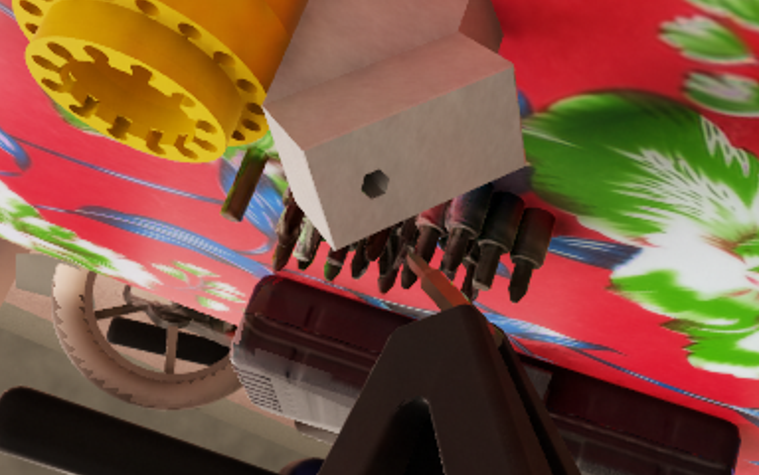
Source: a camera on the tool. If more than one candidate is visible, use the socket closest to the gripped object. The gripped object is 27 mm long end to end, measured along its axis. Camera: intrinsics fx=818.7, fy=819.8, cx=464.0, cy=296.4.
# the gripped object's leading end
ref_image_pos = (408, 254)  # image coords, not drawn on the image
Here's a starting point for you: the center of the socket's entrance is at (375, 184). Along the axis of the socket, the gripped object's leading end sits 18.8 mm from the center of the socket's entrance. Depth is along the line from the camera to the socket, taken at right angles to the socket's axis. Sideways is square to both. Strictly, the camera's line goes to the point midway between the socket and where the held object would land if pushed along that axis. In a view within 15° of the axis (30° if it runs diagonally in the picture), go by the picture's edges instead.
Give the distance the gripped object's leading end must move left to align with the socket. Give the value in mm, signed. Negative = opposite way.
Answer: -4

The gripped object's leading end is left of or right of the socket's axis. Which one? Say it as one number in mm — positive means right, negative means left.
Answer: -4

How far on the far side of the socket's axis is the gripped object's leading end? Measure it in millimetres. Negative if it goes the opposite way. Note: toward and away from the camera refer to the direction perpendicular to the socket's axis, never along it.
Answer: 2

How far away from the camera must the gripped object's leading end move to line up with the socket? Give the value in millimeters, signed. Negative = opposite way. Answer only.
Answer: -2

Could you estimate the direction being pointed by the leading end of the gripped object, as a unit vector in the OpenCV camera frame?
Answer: [-0.48, -0.50, 0.72]

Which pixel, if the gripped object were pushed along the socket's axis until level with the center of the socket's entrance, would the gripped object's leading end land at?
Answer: (363, 205)
